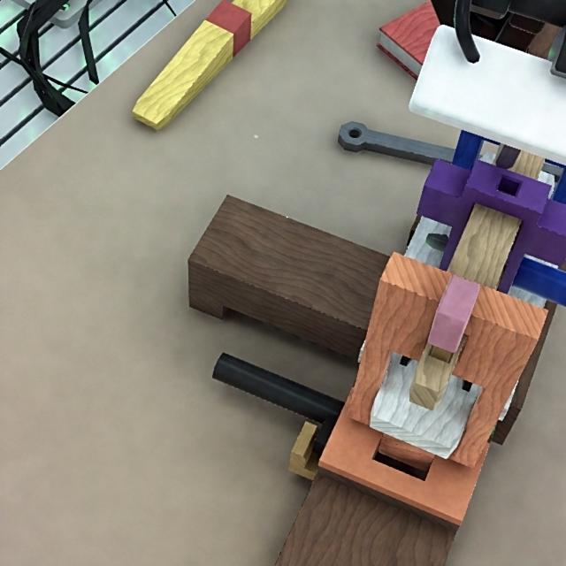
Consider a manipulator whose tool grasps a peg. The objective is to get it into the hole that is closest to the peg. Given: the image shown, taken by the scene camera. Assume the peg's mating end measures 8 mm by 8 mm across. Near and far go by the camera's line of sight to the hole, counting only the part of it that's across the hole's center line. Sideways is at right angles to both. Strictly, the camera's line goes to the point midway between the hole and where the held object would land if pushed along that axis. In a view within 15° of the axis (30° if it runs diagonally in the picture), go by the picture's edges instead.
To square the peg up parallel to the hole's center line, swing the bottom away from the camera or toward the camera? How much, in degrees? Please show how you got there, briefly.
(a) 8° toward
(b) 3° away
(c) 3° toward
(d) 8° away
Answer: Bottom at (502, 163)
10 mm back along its center line: (508, 152)
If it were straight, that would be at (507, 149)
The difference has a component of 2.3 px toward the camera
At about 1.64 px/mm, that's 2.3 / 1.64 = 1.4 mm
Its back end leans asin(1.4 / 10) = 8° that way, so its bottom points away from the camera
Answer: a

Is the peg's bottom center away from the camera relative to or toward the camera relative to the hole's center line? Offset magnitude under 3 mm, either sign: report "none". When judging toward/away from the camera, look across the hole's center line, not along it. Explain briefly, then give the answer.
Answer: Bottom at (502, 163), hole at (508, 185)
Gap along the axis ≈ 3.6 mm
Pushed straight in, it lands at (500, 168)
Its miss has a component of 13.1 px away from the camera
Scale that way ≈ 1.64 px/mm
Offset = 13.1 / 1.64 = 8.0 mm
Answer: Away

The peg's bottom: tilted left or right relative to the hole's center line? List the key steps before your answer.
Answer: Bottom at (502, 163)
10 mm back along its center line: (508, 152)
If it were straight, that would be at (507, 149)
The difference has a component of 1.7 px right
At about 2.28 px/mm, that's 1.7 / 2.28 = 0.7 mm
Its back end leans asin(0.7 / 10) = 4° that way, so its bottom points left
Answer: Left

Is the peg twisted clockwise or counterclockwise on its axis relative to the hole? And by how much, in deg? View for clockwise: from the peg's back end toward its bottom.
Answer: 11° counterclockwise

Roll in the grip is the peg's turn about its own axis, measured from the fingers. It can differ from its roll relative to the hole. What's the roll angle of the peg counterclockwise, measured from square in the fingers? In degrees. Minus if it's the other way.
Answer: 5

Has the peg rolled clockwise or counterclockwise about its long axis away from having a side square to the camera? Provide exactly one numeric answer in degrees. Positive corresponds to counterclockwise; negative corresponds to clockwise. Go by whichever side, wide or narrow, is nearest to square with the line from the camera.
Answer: 14
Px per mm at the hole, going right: 2.3
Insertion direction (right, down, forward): [-0.06, 0.56, 0.82]
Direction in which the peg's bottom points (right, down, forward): [-0.08, 0.43, 0.90]
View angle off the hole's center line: 42°
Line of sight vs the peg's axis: 35°
